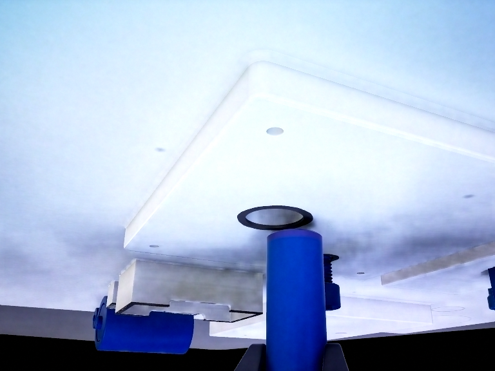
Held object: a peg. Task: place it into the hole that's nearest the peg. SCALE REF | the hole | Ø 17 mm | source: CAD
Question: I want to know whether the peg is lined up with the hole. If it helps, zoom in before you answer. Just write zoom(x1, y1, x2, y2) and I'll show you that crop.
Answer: zoom(170, 151, 390, 371)
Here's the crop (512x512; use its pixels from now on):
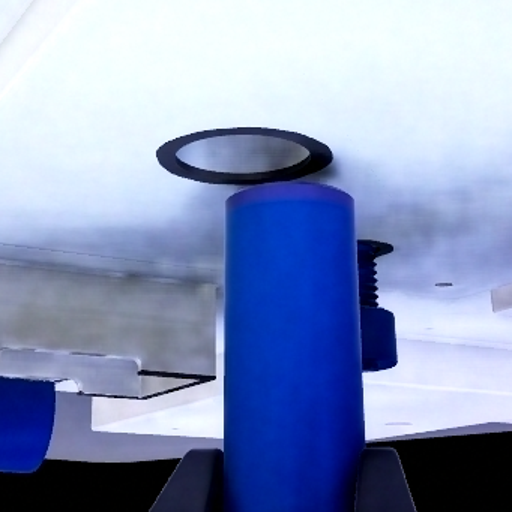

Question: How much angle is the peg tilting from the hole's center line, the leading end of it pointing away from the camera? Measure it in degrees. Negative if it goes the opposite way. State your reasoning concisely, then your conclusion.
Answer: If it were straight, the peg would be seen about 73° from end-on
It's seen about 73° from end-on
Its back end leans 73 - 73 = 0°
So: 0
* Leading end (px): (289, 200)
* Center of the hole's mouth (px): (242, 158)
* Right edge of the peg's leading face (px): (354, 199)
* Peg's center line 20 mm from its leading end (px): (293, 364)
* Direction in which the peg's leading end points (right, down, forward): [0.01, -0.92, 0.40]
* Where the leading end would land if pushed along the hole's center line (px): (287, 157)
